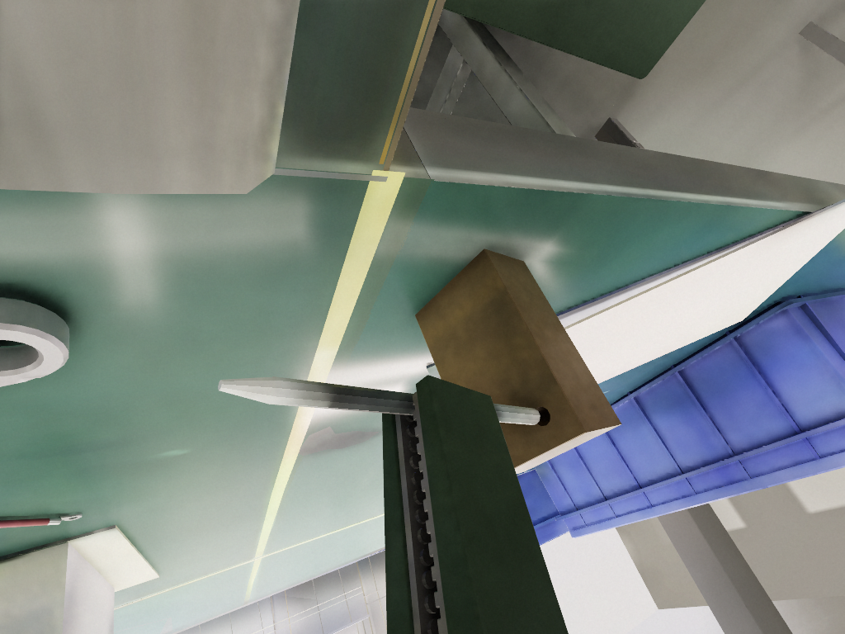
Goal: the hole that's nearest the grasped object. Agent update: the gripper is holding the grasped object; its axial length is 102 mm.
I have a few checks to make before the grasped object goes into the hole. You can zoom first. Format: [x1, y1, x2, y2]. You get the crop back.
[480, 360, 580, 460]
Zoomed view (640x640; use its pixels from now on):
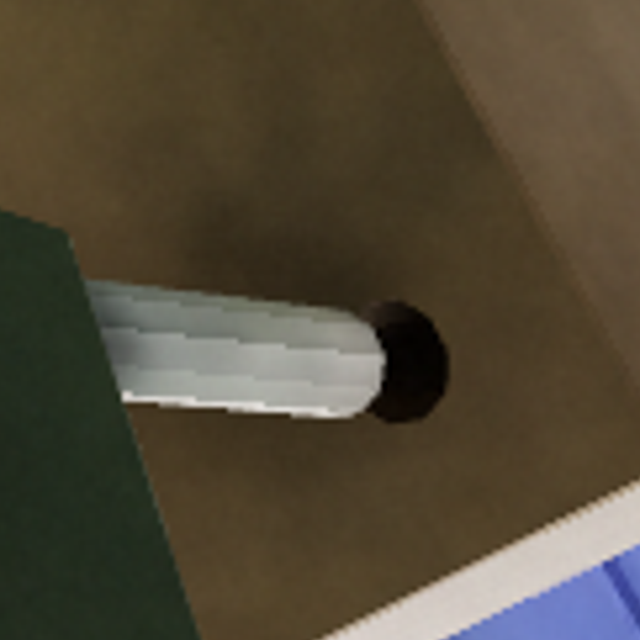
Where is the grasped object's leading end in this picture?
(350, 364)
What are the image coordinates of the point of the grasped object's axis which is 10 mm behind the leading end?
(237, 353)
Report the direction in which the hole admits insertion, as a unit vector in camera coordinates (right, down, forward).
[0.72, 0.09, 0.69]
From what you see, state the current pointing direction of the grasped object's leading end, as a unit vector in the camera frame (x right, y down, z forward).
[0.74, 0.21, 0.64]
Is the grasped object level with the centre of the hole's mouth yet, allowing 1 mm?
Yes
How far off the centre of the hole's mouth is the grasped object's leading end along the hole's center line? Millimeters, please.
0.7 mm
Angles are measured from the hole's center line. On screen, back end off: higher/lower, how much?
Higher, 8°
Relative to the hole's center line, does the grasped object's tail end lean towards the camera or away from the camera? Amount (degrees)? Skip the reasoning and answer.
1° away
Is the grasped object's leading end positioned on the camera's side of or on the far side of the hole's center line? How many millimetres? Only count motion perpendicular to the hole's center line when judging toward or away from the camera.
2.2 mm to the far side
